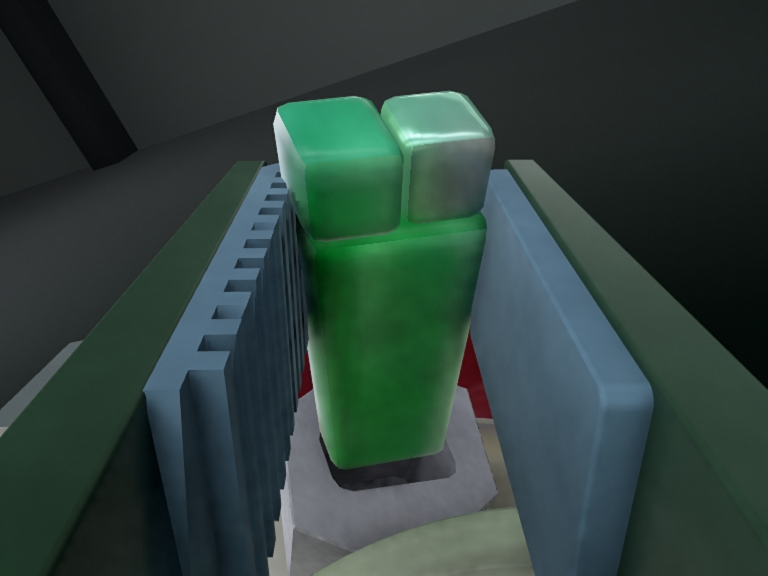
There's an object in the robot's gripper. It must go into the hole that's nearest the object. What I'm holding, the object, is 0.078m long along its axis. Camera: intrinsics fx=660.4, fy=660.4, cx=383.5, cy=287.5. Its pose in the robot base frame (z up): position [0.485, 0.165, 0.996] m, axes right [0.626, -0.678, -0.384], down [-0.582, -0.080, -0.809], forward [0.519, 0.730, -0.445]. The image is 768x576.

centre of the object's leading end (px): [380, 441]
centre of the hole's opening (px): [387, 452]
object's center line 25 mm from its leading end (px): [385, 379]
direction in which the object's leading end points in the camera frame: [-0.03, 0.59, 0.81]
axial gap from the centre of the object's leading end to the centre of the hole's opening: 0.32 cm
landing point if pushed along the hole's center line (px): [378, 447]

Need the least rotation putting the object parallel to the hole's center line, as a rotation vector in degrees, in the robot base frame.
[5, 3, 2]

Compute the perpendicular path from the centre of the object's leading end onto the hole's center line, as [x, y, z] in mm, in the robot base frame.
[0.5, -1.4, -1.2]

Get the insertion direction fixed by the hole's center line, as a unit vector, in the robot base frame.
[0.00, 0.63, -0.78]

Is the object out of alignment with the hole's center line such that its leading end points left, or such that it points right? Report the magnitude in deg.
5.6° right

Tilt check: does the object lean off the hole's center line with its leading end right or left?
right
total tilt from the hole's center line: 5.9°
